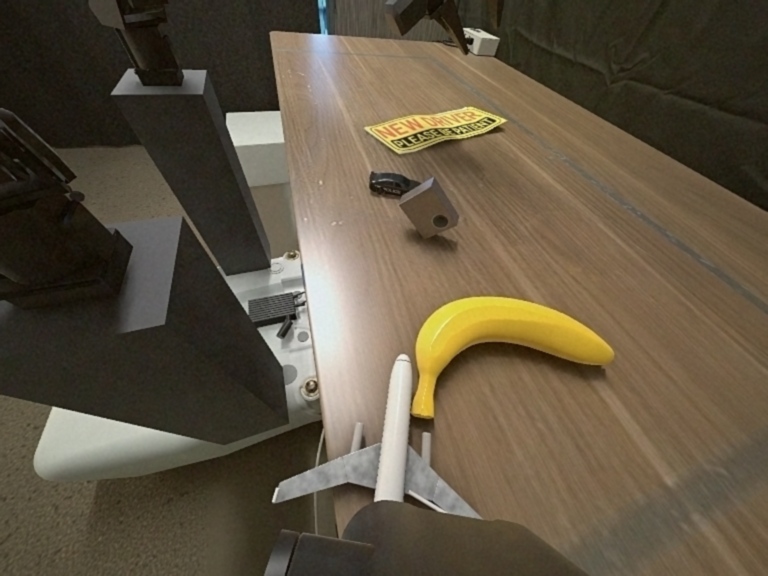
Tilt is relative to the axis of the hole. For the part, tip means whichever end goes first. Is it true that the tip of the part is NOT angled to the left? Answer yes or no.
no
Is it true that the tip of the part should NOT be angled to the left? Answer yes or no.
yes
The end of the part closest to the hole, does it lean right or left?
It leans left.
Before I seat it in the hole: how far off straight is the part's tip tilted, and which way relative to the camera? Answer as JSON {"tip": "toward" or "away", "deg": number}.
{"tip": "toward", "deg": 4}
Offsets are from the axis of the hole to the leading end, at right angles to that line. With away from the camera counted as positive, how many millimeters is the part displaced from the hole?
7 mm
